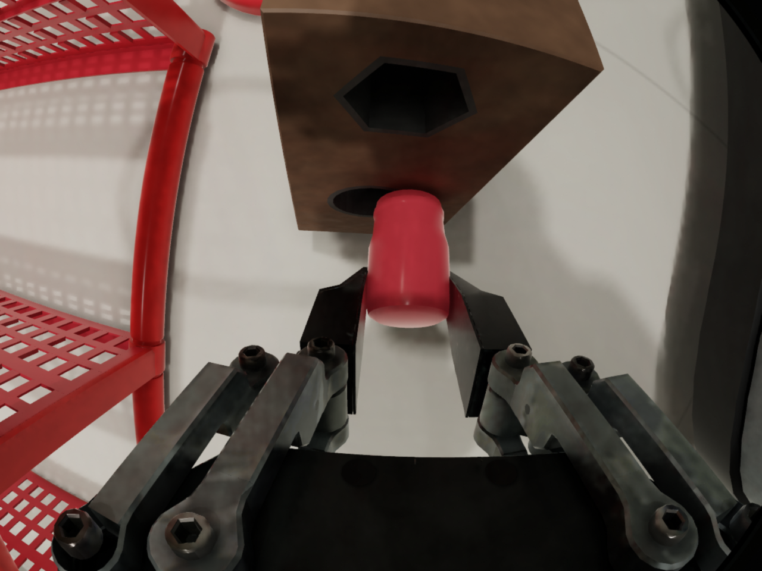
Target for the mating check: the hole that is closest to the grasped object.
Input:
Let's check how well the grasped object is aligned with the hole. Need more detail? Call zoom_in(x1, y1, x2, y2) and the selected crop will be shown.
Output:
zoom_in(250, 110, 510, 370)
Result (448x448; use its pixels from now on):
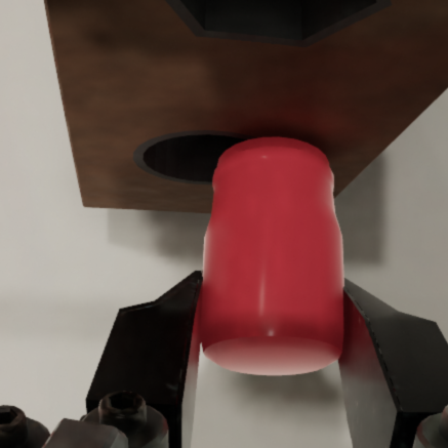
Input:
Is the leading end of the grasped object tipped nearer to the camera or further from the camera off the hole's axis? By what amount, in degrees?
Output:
Further, 10°
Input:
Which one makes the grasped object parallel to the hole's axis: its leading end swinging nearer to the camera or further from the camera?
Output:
Nearer
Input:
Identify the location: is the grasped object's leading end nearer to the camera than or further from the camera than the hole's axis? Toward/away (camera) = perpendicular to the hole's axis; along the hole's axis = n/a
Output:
Nearer
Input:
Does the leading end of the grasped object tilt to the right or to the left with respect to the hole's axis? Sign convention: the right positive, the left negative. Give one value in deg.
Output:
0
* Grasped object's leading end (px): [273, 167]
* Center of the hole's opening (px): [208, 160]
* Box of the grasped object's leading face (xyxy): [217, 136, 329, 194]
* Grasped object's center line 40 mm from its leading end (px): [272, 352]
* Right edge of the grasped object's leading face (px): [329, 169]
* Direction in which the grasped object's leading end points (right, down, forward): [0.03, -0.94, 0.33]
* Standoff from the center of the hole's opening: 3 mm
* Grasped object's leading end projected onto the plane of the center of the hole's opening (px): [273, 153]
